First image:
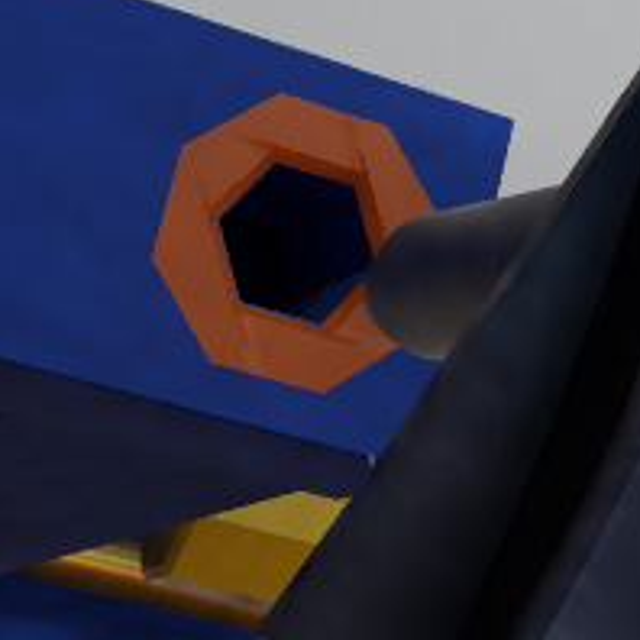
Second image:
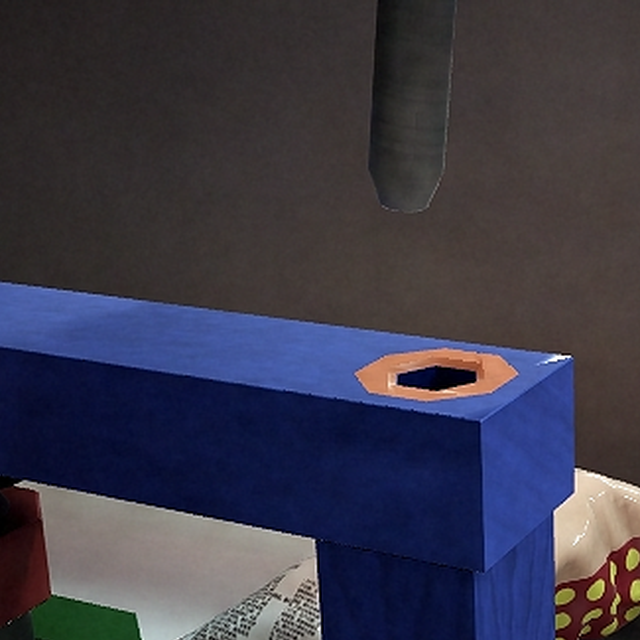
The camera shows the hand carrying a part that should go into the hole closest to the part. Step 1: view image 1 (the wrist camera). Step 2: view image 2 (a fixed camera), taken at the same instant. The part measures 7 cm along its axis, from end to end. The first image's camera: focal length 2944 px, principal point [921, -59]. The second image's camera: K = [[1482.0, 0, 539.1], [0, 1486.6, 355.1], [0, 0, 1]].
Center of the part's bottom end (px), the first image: [403, 293]
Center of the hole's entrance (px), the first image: [301, 241]
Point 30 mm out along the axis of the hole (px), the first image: [442, 172]
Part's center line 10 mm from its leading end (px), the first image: [473, 280]
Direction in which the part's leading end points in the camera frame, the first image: [-0.61, 0.18, 0.77]
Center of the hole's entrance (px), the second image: [436, 373]
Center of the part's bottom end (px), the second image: [403, 205]
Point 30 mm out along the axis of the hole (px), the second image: [428, 165]
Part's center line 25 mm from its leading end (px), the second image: [416, 16]
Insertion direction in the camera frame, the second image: [0.01, 0.95, 0.31]
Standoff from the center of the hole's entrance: 26.1 mm
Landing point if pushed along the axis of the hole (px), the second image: [411, 390]
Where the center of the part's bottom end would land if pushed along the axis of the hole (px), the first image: [282, 342]

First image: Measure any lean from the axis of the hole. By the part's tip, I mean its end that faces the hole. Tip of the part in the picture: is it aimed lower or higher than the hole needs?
higher

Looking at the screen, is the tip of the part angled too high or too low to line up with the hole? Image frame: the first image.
Too high

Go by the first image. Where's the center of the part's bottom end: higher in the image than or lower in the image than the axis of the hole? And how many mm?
Lower, 6.6 mm

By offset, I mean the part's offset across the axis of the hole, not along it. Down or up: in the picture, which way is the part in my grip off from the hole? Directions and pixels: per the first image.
down

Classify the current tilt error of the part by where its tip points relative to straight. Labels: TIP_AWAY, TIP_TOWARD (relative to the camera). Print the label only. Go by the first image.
TIP_TOWARD

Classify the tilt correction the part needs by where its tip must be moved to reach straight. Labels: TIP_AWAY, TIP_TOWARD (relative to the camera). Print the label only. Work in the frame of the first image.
TIP_AWAY

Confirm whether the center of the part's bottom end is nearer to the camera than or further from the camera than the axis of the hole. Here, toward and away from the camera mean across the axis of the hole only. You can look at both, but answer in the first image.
Nearer

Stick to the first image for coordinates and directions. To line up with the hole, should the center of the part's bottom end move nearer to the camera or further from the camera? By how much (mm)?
Further, 4.7 mm
